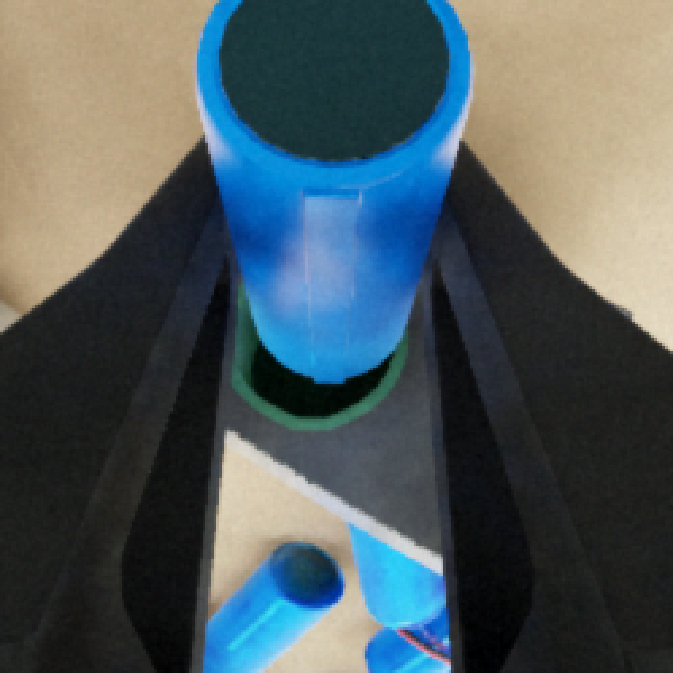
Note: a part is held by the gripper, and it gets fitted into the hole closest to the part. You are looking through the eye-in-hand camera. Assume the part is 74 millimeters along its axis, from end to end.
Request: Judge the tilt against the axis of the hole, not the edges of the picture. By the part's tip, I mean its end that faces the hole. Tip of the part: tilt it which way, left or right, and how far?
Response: 3° to the right
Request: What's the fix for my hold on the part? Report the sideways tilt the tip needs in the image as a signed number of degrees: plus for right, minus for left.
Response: 3°
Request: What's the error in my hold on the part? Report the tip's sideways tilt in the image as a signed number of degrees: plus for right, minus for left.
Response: -3°
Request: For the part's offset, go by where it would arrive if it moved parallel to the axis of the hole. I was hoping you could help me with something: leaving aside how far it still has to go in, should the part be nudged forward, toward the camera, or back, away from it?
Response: forward
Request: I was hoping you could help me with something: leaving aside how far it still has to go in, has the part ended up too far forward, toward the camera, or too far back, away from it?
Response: back
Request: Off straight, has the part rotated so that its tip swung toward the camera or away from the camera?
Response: Away from the camera
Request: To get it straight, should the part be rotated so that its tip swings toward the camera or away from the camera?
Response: Toward the camera
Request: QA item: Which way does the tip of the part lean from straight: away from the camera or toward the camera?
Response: The tip leans 3° away from the camera.
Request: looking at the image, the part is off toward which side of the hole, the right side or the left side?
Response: the right side
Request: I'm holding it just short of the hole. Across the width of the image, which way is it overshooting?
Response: To the right.
